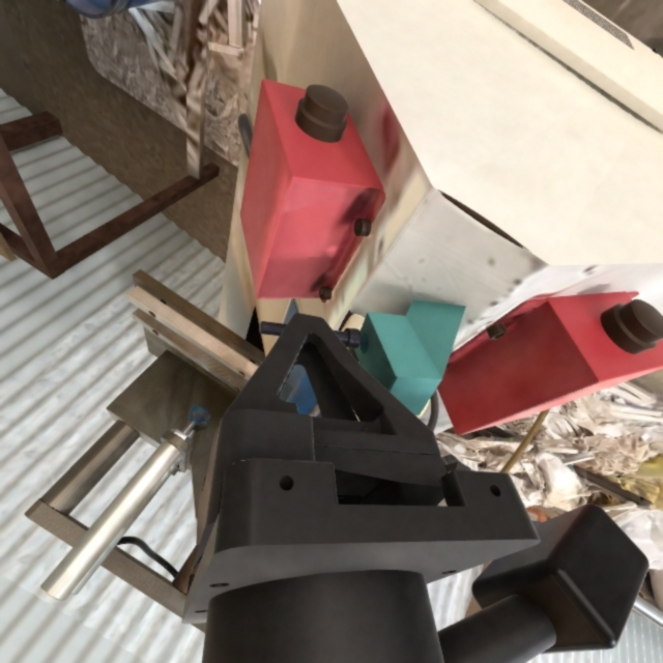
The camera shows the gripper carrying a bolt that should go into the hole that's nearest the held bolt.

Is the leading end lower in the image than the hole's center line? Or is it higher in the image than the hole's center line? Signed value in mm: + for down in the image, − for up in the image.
-2
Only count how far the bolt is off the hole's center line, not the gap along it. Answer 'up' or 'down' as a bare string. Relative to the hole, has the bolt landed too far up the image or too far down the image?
up
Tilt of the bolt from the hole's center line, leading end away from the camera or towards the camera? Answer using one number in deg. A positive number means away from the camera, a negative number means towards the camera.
+4
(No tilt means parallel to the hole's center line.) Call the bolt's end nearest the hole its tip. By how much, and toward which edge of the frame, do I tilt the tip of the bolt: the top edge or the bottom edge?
2° toward the top edge
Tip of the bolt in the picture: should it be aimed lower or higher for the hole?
higher
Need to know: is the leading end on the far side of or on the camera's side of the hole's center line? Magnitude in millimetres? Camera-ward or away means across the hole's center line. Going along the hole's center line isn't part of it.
Far side, 1 mm
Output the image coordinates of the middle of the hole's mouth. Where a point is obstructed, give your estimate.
[364, 343]
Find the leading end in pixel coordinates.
[357, 338]
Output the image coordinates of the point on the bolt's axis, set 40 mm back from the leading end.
[278, 329]
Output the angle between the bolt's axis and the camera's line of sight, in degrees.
64°
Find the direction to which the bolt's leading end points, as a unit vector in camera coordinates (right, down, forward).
[0.93, 0.12, 0.36]
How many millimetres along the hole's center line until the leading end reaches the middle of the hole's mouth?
4 mm
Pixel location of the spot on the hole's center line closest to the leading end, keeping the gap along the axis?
[357, 342]
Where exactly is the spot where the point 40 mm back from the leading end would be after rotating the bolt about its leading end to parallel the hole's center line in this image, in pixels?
[276, 331]
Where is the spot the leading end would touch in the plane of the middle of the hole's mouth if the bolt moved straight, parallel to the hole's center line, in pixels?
[363, 339]
